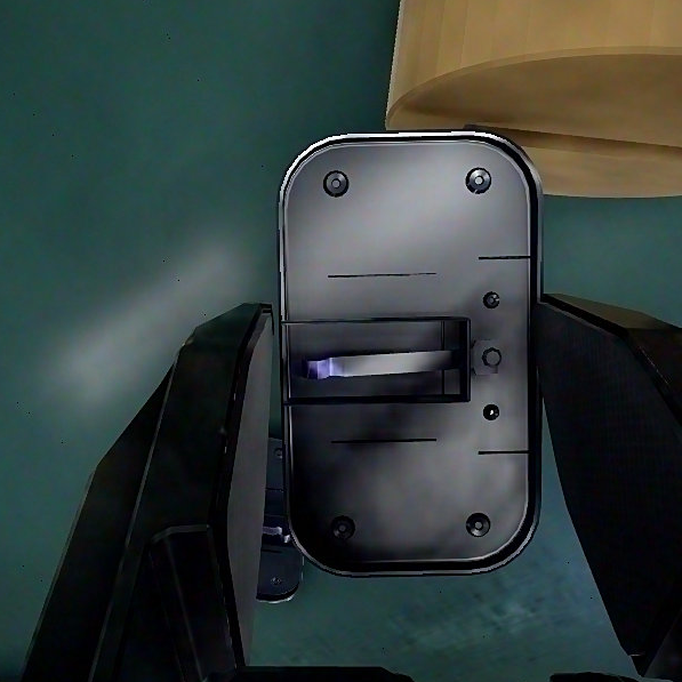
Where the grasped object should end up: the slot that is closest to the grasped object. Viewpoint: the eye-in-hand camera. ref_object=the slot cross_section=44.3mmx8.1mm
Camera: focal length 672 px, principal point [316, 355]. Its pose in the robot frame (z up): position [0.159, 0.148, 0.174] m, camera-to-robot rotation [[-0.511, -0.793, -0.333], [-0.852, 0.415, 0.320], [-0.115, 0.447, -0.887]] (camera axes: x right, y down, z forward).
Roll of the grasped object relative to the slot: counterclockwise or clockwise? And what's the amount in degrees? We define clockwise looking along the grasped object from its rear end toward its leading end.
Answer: 3° clockwise
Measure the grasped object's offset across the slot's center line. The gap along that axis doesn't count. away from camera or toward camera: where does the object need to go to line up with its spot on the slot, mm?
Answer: away from camera, 13.8 mm
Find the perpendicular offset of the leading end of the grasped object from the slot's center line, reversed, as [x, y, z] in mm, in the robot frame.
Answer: [-21.2, -23.0, -7.8]
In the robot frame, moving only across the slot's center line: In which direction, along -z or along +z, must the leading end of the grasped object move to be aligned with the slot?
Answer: -z
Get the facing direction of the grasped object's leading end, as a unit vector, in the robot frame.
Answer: [0.83, -0.42, -0.36]
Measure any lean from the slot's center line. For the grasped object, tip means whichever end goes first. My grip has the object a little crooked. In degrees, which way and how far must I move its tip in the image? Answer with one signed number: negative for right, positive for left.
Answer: -7°
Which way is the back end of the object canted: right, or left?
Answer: It's canted right.
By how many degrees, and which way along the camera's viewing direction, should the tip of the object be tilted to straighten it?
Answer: 6° away from the camera
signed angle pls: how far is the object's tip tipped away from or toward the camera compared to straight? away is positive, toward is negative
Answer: -6°
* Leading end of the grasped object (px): [407, 132]
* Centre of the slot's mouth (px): [597, 146]
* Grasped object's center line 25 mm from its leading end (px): [408, 297]
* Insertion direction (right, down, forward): [0.12, -0.99, -0.02]
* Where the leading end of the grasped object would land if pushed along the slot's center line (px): [410, 108]
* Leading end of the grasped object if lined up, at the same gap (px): [594, 169]
